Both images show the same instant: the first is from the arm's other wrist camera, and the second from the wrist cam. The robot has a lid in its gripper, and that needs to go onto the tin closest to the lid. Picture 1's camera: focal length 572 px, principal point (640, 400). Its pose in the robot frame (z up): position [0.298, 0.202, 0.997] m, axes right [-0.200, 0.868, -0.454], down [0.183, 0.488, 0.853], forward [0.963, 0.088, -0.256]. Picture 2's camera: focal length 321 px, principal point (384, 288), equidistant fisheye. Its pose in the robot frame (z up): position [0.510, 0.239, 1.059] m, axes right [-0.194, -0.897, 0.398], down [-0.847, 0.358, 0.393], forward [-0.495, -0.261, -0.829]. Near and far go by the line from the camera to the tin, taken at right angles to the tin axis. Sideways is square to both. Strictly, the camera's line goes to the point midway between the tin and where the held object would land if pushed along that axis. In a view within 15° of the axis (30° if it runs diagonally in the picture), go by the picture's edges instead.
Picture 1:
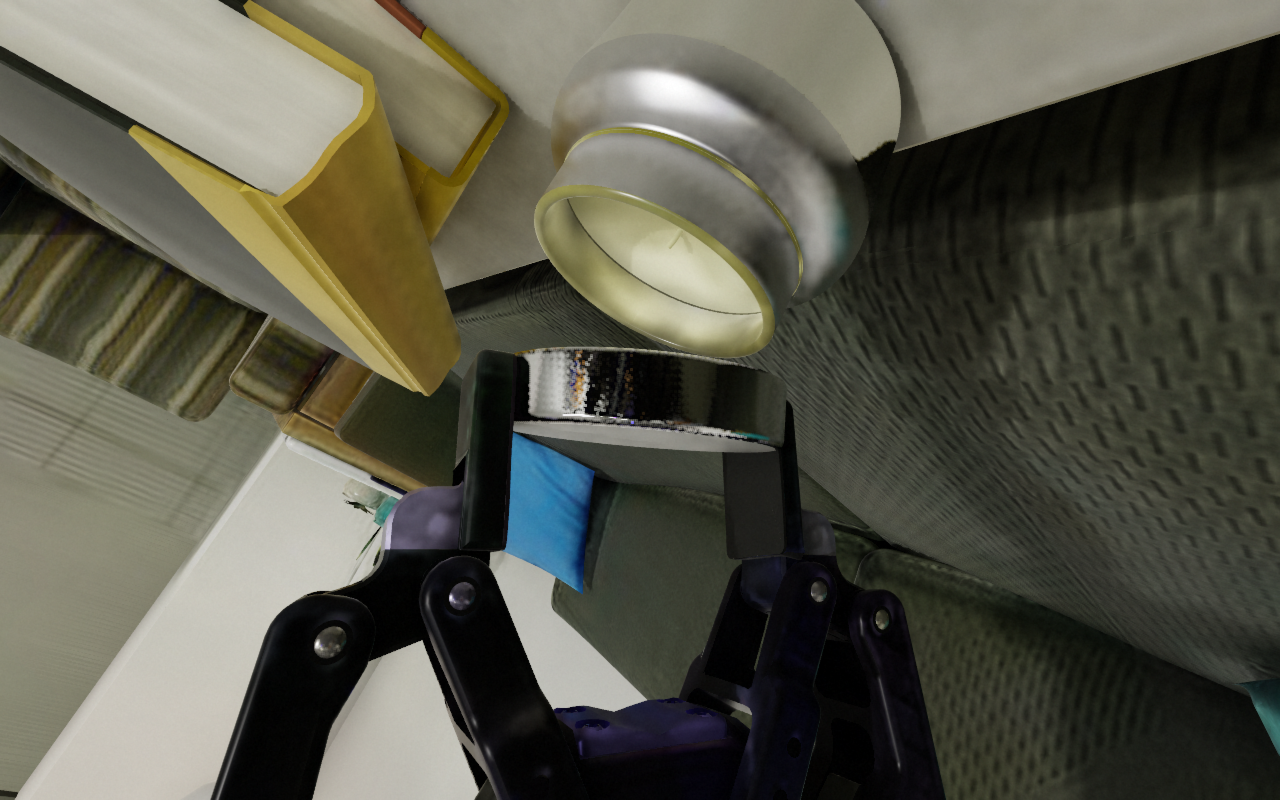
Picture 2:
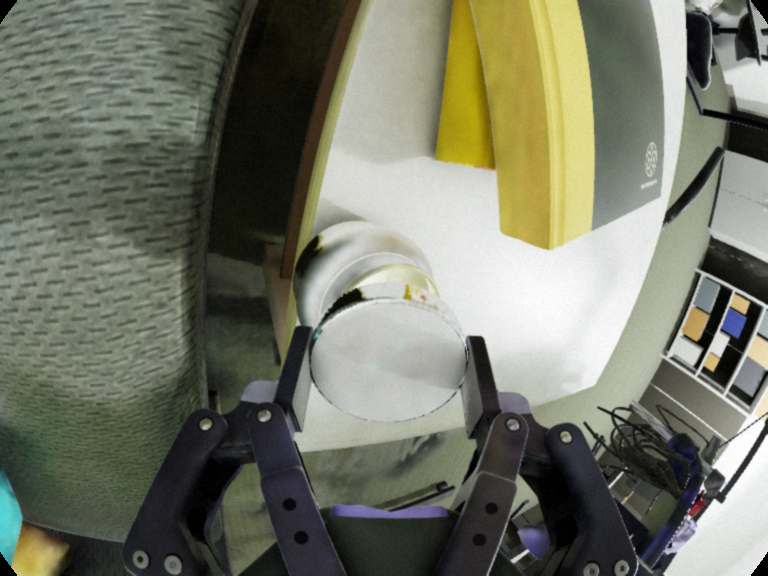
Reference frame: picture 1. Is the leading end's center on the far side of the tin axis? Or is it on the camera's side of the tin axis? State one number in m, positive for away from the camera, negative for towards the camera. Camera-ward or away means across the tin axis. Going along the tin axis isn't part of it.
0.0029
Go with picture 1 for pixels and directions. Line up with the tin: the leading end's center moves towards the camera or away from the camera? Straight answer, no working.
towards
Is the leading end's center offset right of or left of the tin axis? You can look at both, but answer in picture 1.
right
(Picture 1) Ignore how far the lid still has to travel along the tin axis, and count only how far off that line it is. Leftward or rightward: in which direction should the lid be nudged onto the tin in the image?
Leftward
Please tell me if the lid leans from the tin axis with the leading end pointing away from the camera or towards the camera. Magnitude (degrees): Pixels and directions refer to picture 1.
towards, 5°
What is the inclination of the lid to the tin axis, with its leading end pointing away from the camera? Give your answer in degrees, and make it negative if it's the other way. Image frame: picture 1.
-5
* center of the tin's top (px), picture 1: (648, 287)
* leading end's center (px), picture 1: (643, 379)
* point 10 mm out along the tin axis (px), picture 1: (628, 322)
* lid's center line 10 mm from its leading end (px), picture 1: (639, 423)
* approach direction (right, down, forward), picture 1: [0.45, -0.85, 0.26]
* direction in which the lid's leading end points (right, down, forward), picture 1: [0.08, -0.99, 0.13]
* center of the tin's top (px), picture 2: (390, 324)
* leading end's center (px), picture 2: (388, 350)
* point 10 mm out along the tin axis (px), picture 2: (399, 334)
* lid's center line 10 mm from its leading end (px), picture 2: (388, 365)
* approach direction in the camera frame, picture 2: [-0.40, -0.39, 0.83]
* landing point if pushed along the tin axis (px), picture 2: (371, 327)
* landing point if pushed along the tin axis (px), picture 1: (680, 310)
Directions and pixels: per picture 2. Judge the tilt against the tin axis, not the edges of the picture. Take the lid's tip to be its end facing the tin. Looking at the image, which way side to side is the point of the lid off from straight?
Right
